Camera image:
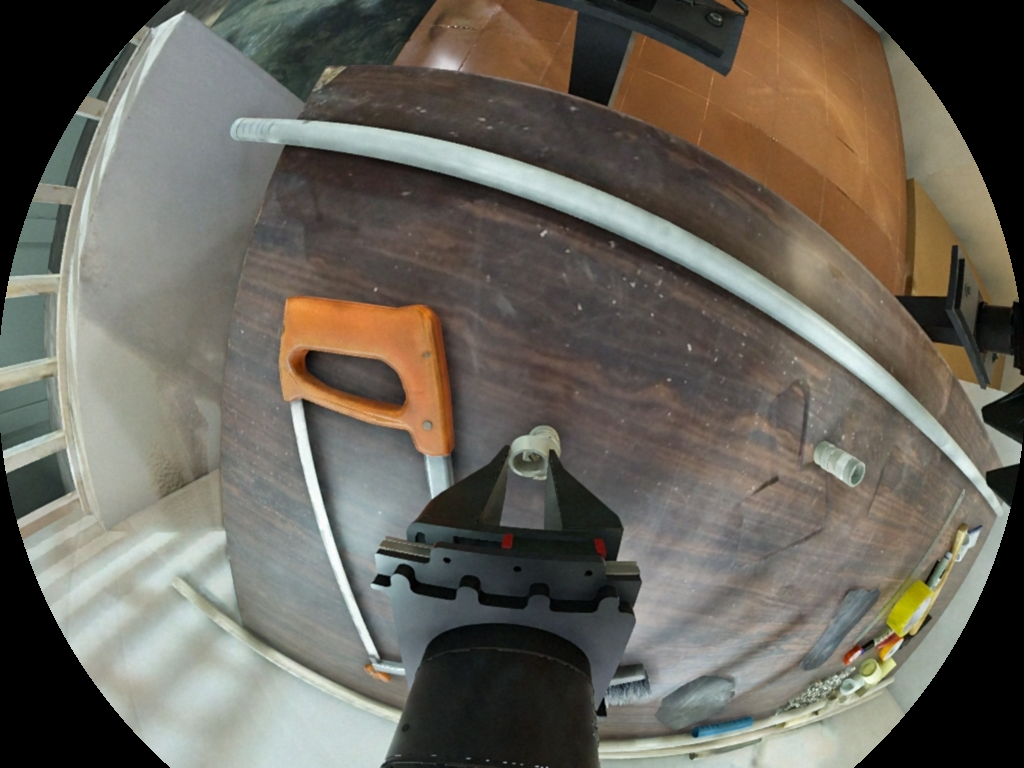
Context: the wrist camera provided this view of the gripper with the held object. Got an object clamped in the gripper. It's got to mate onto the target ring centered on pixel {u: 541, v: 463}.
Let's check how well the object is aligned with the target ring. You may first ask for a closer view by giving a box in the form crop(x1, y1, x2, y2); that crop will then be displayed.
crop(460, 390, 580, 510)
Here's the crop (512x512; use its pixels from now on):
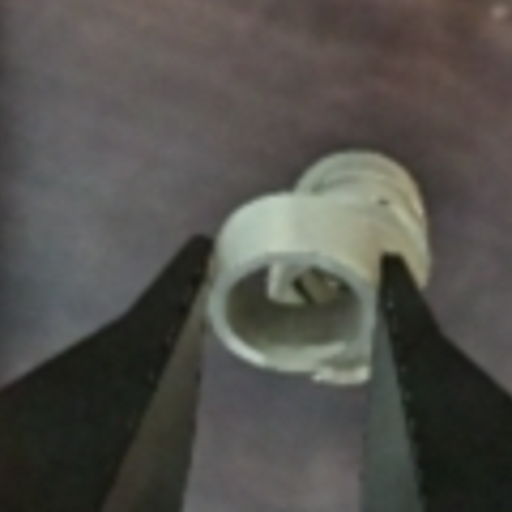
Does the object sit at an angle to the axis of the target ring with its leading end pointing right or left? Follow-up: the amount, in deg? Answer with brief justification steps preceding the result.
Leading end at (299, 256)
10 mm back along its center line: (294, 311)
If it were straight, that would be at (298, 285)
The difference has a component of 3.7 px left
At about 8.31 px/mm, that's 3.7 / 8.31 = 0.4 mm
Its back end leans asin(0.4 / 10) = 2° that way, so its leading end points right
Answer: 2 degrees right
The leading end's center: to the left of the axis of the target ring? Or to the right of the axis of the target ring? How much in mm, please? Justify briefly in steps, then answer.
Leading end at (299, 256), target ring at (346, 313)
Gap along the axis ≈ 9.9 mm
Pushed straight on, it lands at (301, 229)
Its miss has a component of 46.1 px left
Scale that way ≈ 7.5 px/mm
Offset = 46.1 / 7.5 = 6.1 mm
Answer: 6.1 mm left
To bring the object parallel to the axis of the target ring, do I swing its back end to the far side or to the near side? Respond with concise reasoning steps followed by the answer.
Leading end at (299, 256)
10 mm back along its center line: (294, 311)
If it were straight, that would be at (298, 285)
The difference has a component of 28.4 px to the far side
At about 7.61 px/mm, that's 28.4 / 7.61 = 3.7 mm
Its back end leans asin(3.7 / 10) = 22° that way, so its leading end points to the near side
Answer: Near side
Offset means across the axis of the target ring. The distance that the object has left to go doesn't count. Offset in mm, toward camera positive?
12.1 mm
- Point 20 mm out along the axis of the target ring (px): (347, 377)
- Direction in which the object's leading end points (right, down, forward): [0.10, -0.53, 0.84]
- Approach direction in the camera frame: [0.07, -0.18, 0.98]
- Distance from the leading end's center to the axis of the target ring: 13.6 mm
